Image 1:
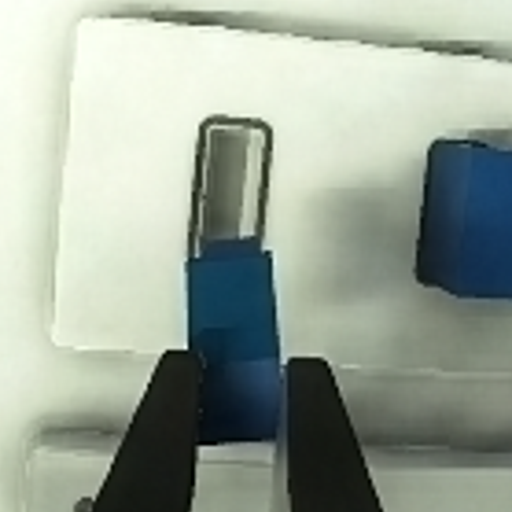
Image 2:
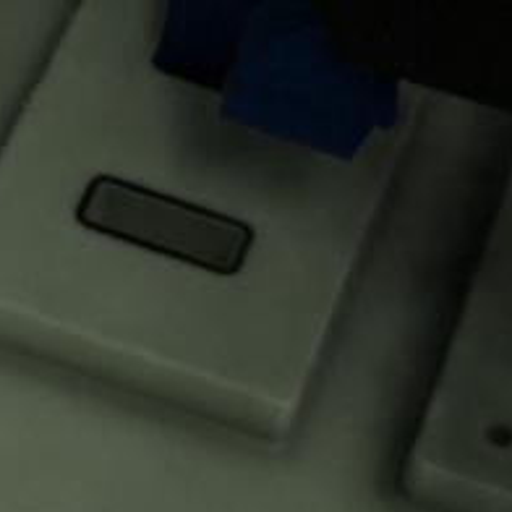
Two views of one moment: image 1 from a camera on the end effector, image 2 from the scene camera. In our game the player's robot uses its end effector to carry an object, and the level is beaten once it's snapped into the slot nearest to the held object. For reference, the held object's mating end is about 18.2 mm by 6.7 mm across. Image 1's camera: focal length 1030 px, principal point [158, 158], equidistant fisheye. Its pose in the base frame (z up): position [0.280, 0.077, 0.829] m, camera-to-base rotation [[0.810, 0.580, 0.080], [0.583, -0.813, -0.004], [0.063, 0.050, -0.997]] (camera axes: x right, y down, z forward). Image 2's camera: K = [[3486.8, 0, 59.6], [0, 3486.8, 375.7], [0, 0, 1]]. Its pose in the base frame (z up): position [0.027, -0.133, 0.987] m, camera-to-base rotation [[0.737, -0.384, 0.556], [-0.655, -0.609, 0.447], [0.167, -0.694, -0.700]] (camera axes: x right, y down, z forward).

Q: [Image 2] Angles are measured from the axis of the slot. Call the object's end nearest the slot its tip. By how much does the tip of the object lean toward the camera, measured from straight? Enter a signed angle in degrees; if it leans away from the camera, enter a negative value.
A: -7.8°
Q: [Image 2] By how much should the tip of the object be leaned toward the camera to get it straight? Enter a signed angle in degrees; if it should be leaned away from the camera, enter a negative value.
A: 7.8°
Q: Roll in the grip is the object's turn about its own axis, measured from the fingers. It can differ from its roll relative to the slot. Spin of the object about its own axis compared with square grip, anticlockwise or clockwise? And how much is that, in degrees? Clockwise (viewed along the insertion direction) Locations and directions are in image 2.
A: anticlockwise, 9.9°
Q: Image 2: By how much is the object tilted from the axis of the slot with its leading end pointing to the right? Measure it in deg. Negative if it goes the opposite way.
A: -11.7
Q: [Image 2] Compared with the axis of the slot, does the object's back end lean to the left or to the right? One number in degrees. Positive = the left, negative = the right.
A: -11.7
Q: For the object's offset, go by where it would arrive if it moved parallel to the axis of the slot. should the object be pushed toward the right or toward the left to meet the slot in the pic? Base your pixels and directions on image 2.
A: toward the left
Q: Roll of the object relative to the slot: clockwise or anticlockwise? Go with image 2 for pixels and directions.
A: anticlockwise
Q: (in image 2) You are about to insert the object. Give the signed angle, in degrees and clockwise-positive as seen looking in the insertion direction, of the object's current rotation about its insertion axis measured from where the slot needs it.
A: -12.3°
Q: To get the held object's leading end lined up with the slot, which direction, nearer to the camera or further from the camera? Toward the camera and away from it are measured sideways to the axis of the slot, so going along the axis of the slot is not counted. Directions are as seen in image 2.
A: further
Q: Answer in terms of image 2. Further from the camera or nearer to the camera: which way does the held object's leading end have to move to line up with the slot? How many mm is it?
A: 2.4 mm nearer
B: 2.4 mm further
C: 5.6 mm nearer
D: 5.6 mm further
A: B
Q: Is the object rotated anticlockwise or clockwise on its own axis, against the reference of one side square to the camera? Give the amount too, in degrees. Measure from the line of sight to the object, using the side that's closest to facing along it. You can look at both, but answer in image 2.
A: anticlockwise, 19.0°
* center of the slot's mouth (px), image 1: [230, 195]
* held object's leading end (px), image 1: [237, 306]
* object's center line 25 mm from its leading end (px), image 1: [237, 399]
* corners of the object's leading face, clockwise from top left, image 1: [202, 240], [257, 235], [270, 367], [218, 372]
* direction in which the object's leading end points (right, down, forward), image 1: [0.07, -0.25, 0.96]
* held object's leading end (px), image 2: [287, 119]
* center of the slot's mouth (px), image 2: [164, 224]
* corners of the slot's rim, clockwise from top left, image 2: [104, 183], [241, 230], [226, 265], [87, 217]
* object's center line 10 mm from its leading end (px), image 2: [317, 72]
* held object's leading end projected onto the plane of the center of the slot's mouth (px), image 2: [247, 258]
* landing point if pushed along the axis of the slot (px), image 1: [214, 274]
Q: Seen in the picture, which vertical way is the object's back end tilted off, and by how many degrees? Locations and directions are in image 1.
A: Down, 11.8°
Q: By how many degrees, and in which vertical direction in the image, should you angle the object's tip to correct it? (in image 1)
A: 11.8° down
